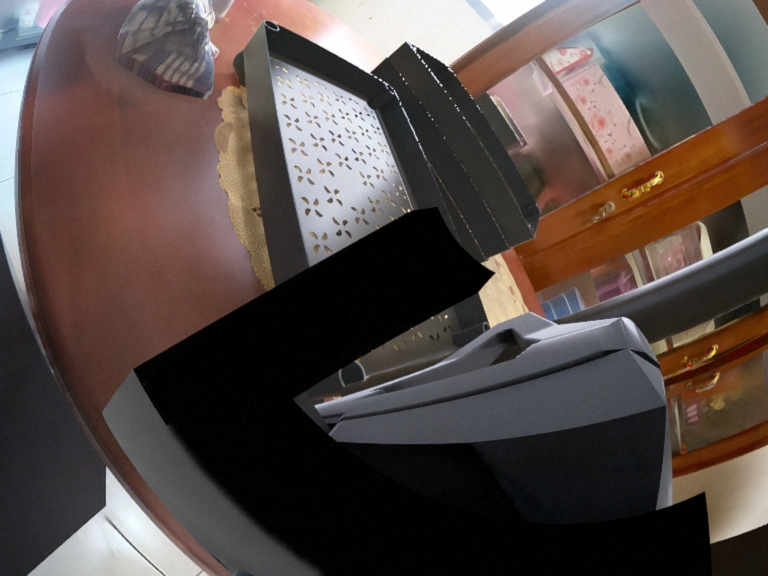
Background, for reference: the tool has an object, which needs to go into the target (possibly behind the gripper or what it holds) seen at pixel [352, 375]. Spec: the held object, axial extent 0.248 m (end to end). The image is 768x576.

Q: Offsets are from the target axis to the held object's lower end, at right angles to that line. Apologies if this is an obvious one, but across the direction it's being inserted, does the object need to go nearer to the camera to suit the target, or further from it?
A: further
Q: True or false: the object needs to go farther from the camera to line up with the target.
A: True
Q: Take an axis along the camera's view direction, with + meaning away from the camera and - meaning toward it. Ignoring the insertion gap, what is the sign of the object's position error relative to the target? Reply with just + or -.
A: -
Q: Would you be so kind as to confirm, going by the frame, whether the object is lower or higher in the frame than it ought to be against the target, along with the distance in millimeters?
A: Lower, 10.3 mm
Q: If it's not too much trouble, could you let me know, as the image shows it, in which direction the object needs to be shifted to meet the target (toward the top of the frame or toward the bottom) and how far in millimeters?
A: Toward the top of the frame, 10.3 mm
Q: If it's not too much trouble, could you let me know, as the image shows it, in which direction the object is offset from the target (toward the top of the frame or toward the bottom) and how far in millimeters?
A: Toward the bottom of the frame, 10.3 mm
